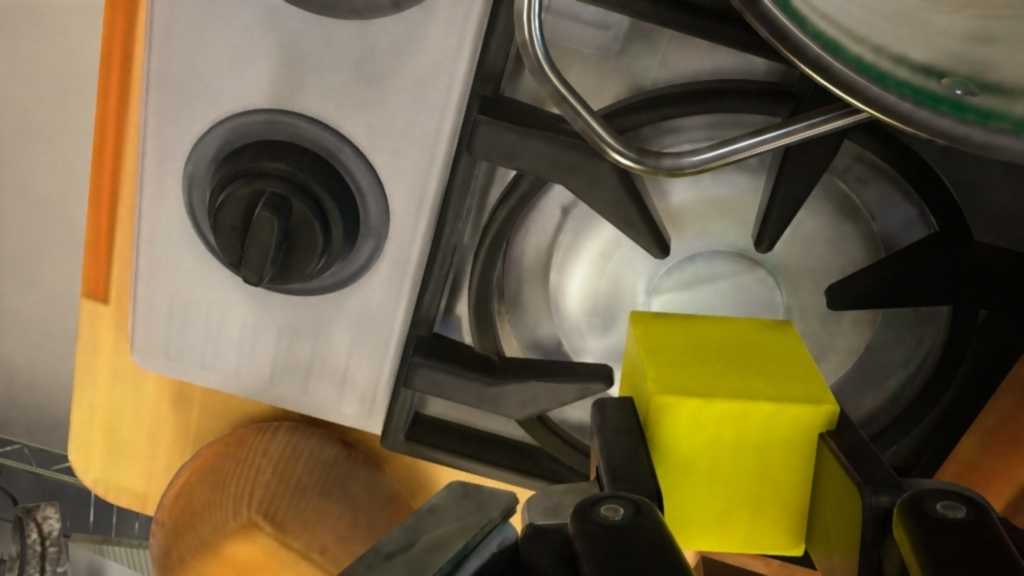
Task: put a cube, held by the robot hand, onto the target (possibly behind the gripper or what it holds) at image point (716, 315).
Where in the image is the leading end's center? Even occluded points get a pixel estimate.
[698, 384]
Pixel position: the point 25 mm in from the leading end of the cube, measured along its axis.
[725, 464]
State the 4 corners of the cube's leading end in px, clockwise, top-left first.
[629, 308], [792, 319], [762, 454], [610, 445]
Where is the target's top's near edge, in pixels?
[711, 261]
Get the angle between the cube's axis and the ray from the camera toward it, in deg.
33 degrees
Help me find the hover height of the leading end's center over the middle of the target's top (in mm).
47.4 mm
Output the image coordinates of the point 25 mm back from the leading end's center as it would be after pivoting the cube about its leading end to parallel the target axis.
[706, 480]
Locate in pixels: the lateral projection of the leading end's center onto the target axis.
[732, 455]
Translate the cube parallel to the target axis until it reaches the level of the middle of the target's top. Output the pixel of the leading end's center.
[687, 252]
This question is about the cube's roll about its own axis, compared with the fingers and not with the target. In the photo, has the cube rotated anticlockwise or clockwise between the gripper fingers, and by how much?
It has rotated 5° clockwise between the fingers.
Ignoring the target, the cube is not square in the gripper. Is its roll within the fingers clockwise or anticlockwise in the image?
Clockwise
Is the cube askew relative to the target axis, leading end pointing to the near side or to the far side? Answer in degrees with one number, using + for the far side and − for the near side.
6
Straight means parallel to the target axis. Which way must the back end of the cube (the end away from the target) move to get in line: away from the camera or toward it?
Away from the camera
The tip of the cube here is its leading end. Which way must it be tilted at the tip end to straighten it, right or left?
right
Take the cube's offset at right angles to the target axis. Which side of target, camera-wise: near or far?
Near.
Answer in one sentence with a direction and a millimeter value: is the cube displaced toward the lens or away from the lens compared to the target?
It is displaced 17.9 mm toward the lens.
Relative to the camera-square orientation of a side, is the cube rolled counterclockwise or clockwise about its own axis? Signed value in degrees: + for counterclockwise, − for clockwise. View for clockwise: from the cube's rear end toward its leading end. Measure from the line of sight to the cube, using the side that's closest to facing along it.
-24
